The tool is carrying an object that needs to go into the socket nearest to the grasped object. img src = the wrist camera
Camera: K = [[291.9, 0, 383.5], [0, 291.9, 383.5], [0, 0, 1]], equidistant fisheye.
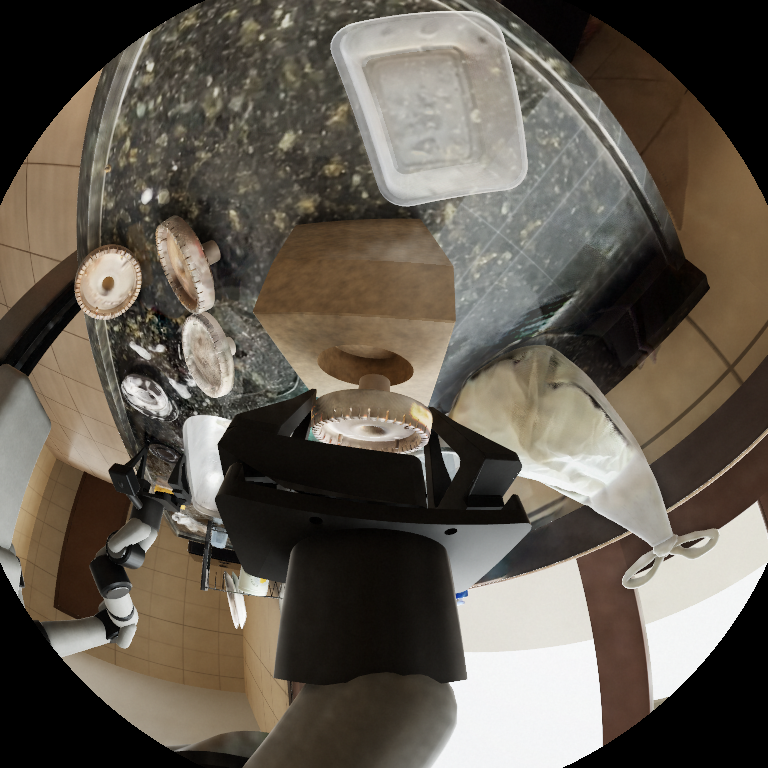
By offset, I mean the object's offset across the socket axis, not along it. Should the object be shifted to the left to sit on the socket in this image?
Yes
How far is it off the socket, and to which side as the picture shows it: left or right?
7.1 mm to the right
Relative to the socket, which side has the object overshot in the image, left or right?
Right
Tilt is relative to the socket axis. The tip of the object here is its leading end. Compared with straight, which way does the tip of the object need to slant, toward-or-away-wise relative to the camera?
Toward the camera
